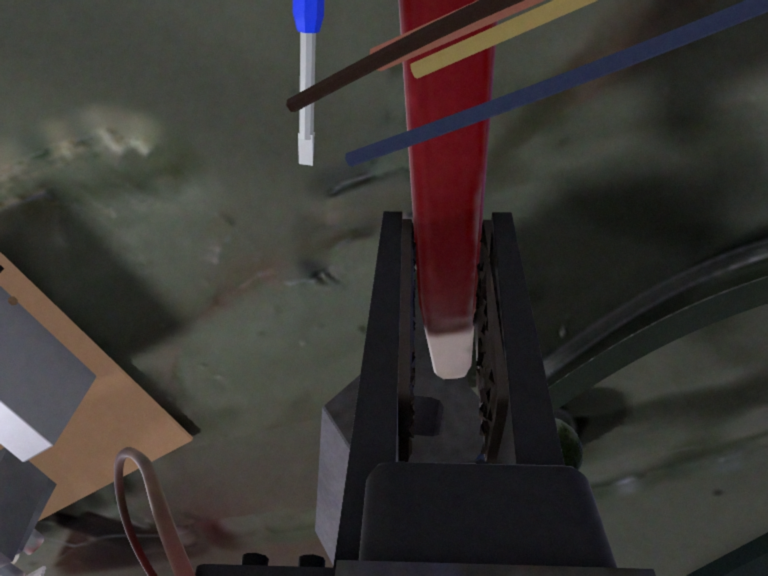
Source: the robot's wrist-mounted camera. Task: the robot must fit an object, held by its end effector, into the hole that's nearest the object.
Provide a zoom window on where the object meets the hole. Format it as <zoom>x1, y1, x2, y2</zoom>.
<zoom>220, 130, 640, 550</zoom>
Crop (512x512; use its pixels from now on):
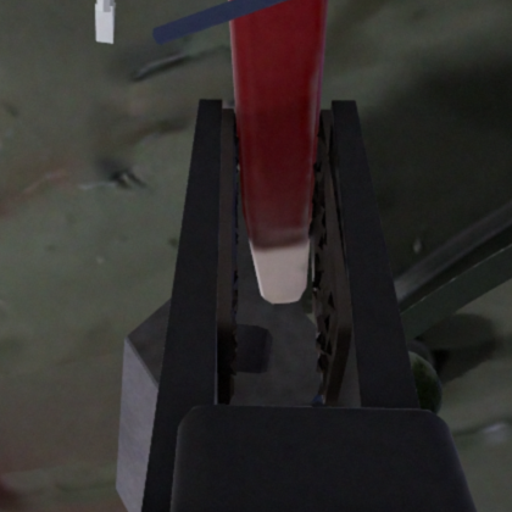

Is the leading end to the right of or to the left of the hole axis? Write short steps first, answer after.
Leading end at (281, 288), hole at (236, 346)
Gap along the axis ≈ 17.2 mm
Pushed straight in, it lands at (270, 352)
Its miss has a component of 34.4 px to the right
Scale that way ≈ 4.76 px/mm
Offset = 34.4 / 4.76 = 7.2 mm
Answer: Right

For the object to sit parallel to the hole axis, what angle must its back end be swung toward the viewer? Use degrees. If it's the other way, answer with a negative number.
-2

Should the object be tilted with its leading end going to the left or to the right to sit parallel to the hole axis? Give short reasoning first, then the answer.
Leading end at (281, 288)
50 mm back along its center line: (276, 56)
If it were straight, that would be at (321, 55)
The difference has a component of 44.5 px to the left
At about 5.9 px/mm, that's 44.5 / 5.9 = 7.5 mm
Its back end leans asin(7.5 / 50) = 9° that way, so its leading end points to the right
Answer: Left
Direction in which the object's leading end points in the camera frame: [0.07, 0.84, 0.53]
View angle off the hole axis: 49°
